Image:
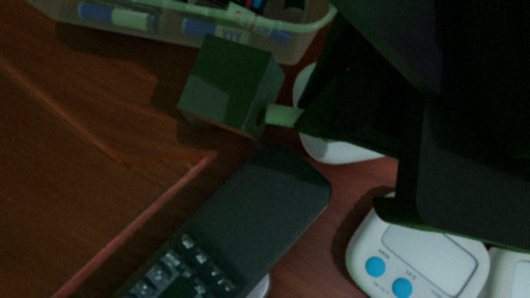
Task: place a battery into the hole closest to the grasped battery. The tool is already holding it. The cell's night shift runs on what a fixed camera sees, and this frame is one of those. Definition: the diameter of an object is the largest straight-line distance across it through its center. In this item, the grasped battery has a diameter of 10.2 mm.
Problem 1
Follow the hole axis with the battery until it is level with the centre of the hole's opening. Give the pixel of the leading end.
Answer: (262, 111)

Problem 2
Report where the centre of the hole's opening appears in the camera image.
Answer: (260, 117)

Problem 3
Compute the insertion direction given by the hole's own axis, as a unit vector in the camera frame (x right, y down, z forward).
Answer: [-0.90, -0.34, 0.27]

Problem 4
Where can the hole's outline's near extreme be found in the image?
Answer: (257, 116)

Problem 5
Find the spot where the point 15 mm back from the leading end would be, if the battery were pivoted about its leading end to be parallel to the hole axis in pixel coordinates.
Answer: (292, 122)

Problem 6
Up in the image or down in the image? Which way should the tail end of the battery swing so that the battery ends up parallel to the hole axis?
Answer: down

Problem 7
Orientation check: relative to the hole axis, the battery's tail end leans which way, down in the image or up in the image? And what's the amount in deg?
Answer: up, 10 degrees

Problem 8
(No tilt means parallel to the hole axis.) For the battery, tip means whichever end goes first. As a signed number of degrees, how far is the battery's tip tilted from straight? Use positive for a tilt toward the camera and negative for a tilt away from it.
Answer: +13°

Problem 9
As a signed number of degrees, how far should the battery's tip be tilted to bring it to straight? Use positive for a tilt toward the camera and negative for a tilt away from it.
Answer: -13°

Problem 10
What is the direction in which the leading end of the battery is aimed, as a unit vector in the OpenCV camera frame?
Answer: [-0.98, -0.17, 0.06]

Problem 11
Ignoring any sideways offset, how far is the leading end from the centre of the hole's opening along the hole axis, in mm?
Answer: 2.0 mm

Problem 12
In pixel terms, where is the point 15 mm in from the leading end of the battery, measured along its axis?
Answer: (294, 117)

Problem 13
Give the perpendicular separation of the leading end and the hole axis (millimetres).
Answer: 3.2 mm
